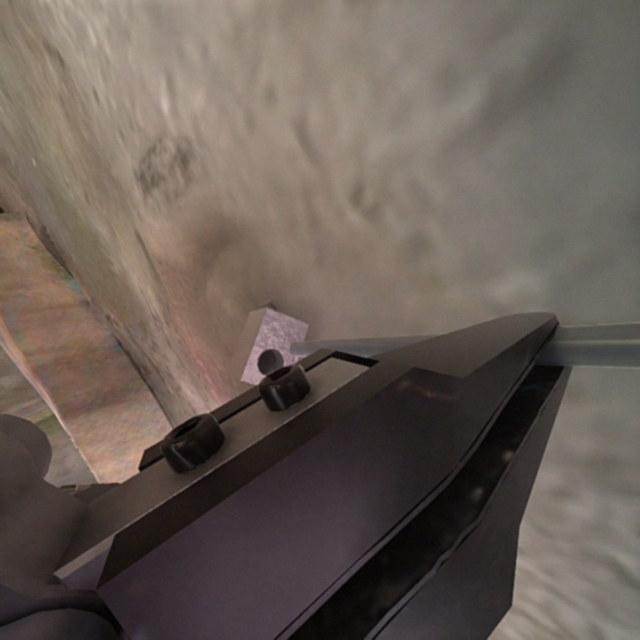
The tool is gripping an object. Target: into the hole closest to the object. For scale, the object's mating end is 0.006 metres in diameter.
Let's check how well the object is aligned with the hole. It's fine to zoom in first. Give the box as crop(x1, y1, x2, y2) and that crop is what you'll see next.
crop(230, 310, 360, 440)
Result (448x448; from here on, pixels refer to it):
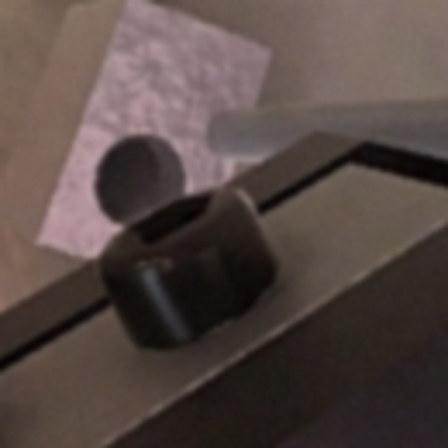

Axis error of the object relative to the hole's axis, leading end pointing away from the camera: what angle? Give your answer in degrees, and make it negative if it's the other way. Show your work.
Leading end at [224, 134]
30 mm back along its center line: [381, 132]
If it were straight, that would be at [348, 148]
The difference has a component of 31.0 px away from the camera
At about 9.83 px/mm, that's 31.0 / 9.83 = 3.2 mm
Its tail end leans asin(3.2 / 30) = 6° that way, so its leading end points towards the camera
Answer: -6

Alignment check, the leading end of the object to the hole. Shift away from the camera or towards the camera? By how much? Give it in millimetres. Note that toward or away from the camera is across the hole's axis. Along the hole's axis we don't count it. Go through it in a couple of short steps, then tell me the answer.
Leading end at [224, 134], hole at [140, 181]
Gap along the axis ≈ 15.1 mm
Pushed straight in, it lands at [181, 129]
Its miss has a component of 28.9 px away from the camera
Scale that way ≈ 7.57 px/mm
Offset = 28.9 / 7.57 = 3.8 mm
Answer: Towards, 3.8 mm

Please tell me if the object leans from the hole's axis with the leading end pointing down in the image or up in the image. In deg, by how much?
Down, 4 deg

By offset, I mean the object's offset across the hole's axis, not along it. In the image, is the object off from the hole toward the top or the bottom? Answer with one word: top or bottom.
top

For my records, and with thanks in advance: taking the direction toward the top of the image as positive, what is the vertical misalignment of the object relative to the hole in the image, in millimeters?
+7.3 mm

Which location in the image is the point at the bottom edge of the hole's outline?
[130, 229]

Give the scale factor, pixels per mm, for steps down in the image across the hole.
8.1

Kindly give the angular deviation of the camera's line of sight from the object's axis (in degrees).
28 deg

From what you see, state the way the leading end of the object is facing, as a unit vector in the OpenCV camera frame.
[-0.54, 0.09, 0.84]

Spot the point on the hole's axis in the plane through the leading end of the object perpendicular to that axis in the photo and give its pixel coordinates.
[180, 192]
